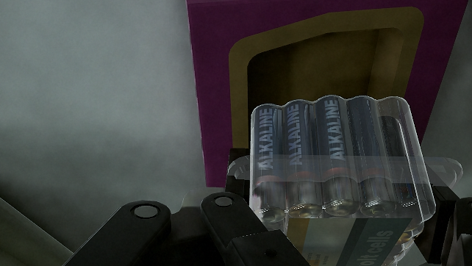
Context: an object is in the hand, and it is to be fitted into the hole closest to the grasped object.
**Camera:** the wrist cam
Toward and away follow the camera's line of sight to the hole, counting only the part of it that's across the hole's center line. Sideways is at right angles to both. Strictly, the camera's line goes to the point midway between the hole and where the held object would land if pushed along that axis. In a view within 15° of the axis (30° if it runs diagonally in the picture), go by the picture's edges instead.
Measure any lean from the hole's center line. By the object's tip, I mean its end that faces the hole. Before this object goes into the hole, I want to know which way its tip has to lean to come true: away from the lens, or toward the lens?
Away from the lens
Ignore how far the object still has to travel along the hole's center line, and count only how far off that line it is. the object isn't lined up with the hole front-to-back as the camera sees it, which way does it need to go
forward, toward the camera
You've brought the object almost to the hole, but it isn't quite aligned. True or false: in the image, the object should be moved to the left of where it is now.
False
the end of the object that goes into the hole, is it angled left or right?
right
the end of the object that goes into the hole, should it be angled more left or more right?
left
